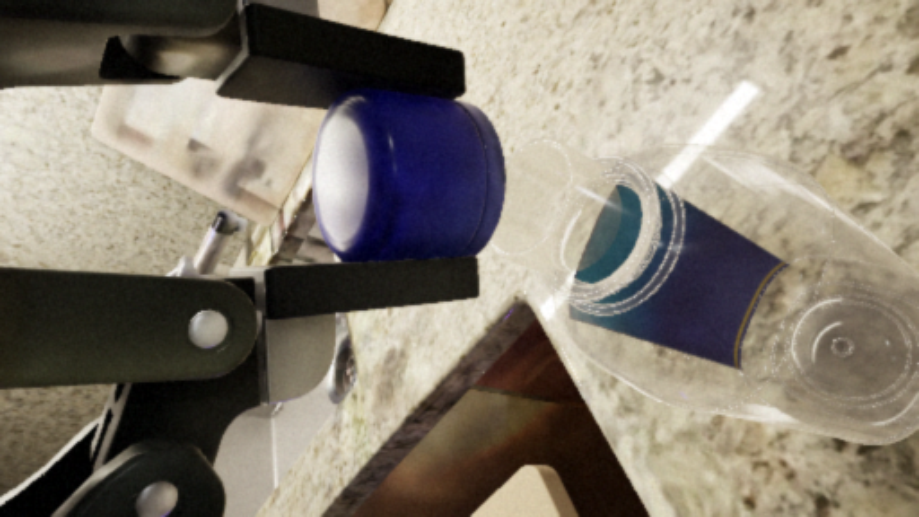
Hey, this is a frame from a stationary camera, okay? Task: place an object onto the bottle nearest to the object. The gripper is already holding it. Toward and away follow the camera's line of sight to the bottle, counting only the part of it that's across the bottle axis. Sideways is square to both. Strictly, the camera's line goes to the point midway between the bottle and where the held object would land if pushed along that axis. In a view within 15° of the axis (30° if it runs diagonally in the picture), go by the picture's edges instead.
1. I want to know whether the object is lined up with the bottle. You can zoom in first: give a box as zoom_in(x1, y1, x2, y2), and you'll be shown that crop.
zoom_in(290, 30, 650, 390)
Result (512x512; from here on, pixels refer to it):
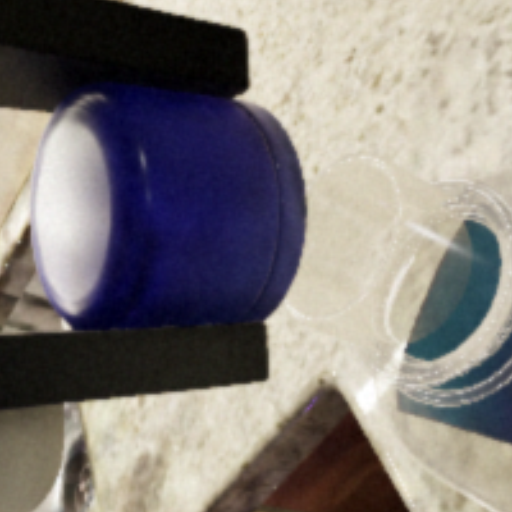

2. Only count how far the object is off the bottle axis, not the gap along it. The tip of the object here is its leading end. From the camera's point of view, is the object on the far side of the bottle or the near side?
The far side

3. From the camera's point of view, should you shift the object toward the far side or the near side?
The near side

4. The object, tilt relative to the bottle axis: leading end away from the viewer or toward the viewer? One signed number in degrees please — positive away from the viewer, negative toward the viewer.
8

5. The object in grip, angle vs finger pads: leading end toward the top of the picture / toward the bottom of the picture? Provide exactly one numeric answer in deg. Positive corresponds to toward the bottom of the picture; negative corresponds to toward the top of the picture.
-1

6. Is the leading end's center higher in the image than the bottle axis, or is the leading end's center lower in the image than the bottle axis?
lower

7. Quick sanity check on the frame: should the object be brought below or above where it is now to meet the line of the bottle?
Above

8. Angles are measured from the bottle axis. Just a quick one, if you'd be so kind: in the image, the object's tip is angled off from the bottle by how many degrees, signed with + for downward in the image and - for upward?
-17°

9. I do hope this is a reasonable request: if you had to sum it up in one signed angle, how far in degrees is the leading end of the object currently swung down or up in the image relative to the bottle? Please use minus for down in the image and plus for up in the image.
+17°
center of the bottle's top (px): (334, 238)
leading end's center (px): (231, 218)
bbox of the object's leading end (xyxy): [170, 100, 308, 331]
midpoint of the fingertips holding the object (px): (216, 219)
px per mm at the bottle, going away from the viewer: 4.5
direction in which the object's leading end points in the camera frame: [0.79, -0.06, 0.61]

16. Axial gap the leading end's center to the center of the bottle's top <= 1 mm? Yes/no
no
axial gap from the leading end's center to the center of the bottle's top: 13 mm
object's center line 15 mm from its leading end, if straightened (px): (135, 176)
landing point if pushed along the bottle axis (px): (300, 249)
